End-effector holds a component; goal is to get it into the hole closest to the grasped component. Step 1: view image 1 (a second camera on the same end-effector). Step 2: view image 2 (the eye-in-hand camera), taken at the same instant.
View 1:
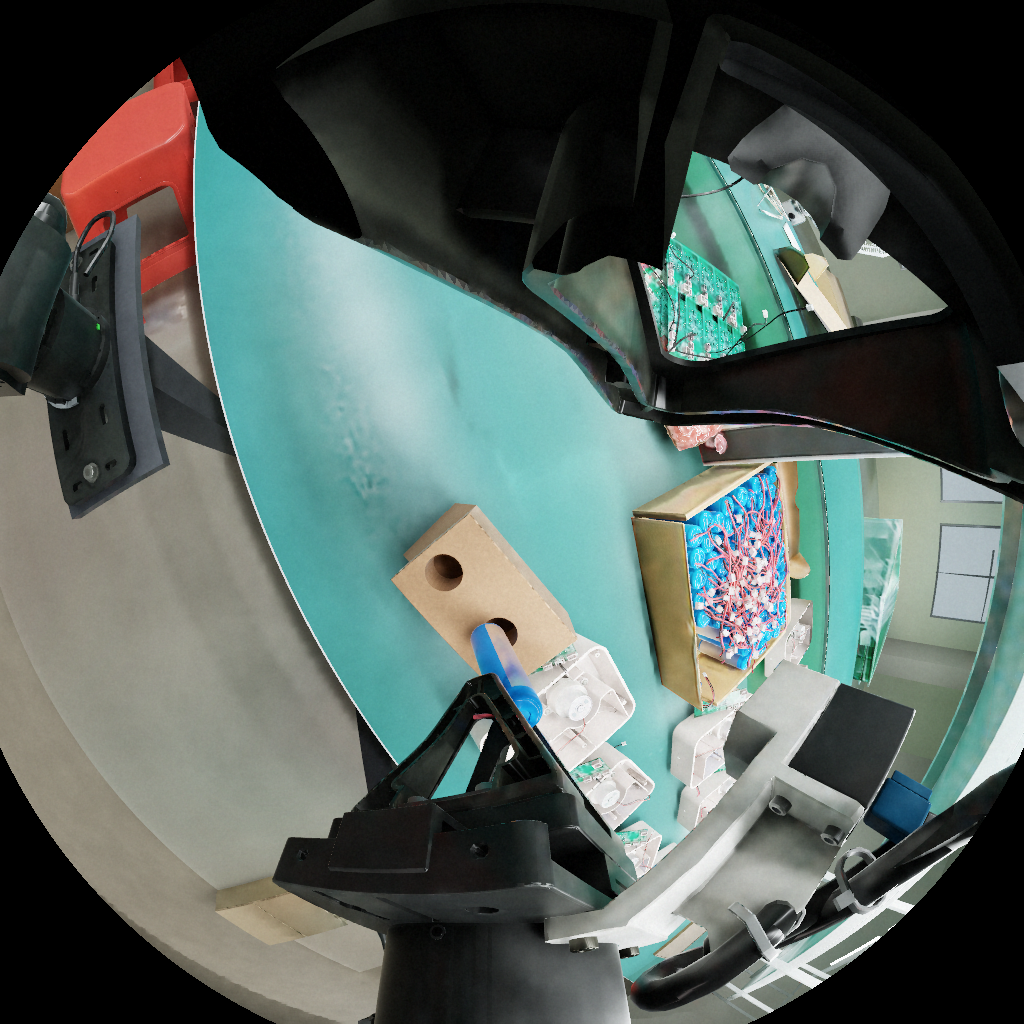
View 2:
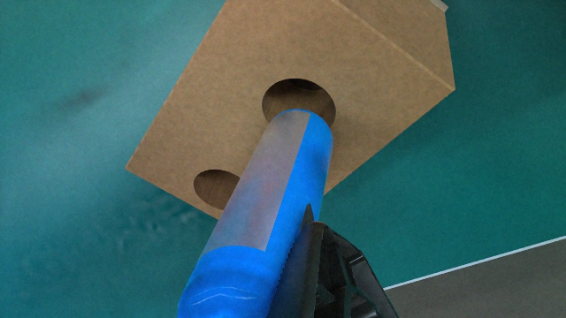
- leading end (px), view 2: [299, 139]
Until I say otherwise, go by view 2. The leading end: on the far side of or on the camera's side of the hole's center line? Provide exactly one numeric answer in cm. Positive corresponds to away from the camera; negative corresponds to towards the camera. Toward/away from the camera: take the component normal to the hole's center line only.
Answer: 0.56
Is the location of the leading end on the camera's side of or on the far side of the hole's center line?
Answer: far side
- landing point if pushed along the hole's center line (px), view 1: [487, 633]
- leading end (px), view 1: [487, 637]
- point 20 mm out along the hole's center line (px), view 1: [498, 651]
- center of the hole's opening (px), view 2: [298, 110]
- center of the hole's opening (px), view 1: [499, 634]
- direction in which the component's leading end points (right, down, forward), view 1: [-0.25, -0.18, 0.95]
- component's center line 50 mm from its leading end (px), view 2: [256, 262]
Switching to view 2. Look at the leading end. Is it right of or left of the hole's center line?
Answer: right
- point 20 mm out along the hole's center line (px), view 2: [284, 161]
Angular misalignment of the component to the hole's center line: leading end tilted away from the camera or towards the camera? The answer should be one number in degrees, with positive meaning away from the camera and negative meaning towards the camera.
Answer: 15
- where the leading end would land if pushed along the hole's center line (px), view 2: [302, 127]
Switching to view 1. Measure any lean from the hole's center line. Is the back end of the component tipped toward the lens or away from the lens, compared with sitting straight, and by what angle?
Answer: Away from the lens, 3°
